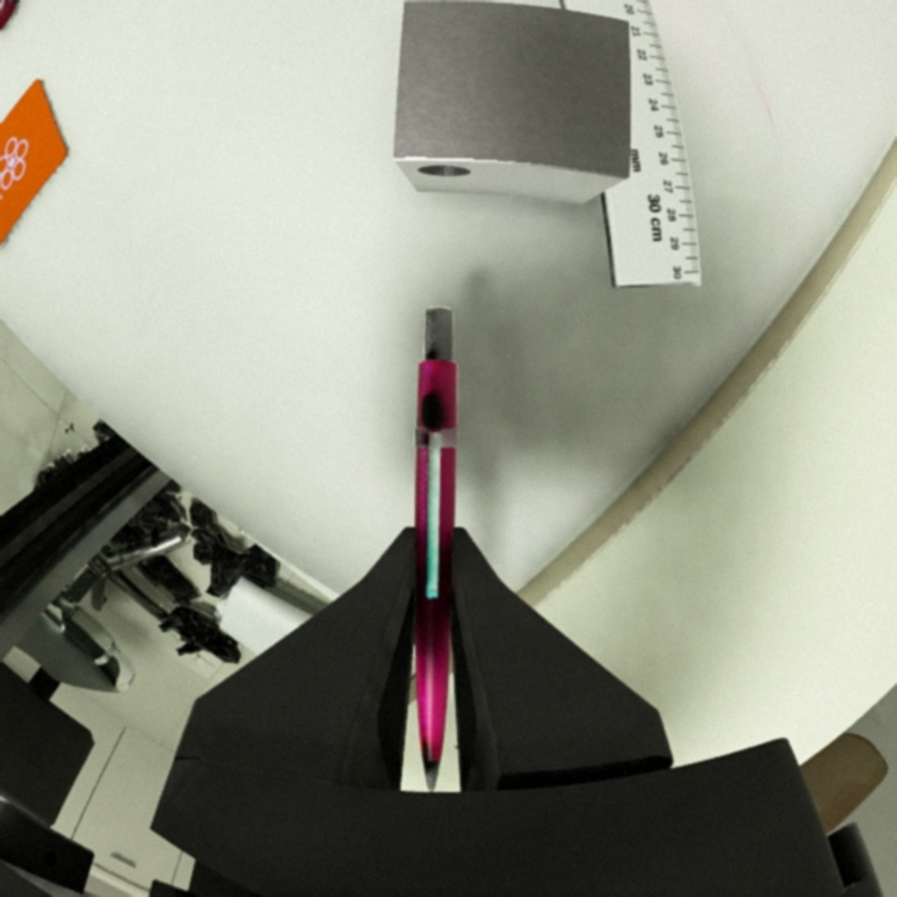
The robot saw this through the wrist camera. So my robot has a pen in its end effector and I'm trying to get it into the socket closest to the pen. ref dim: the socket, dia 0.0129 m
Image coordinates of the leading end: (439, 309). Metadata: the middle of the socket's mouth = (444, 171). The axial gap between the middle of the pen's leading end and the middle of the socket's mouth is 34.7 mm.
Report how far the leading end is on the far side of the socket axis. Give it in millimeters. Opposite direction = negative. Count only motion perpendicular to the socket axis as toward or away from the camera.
-2.3

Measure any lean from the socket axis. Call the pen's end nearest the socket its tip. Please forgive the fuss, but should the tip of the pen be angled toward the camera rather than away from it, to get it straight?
Yes

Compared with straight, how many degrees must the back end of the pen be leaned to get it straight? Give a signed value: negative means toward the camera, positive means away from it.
+18°

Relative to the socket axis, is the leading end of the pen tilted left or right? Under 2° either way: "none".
none

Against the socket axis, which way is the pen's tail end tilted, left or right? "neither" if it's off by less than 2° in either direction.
neither
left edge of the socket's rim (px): (417, 170)
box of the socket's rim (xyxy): [417, 165, 471, 176]
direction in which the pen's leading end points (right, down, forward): [0.02, -1.00, -0.07]
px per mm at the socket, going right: 4.2
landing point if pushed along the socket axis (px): (445, 169)
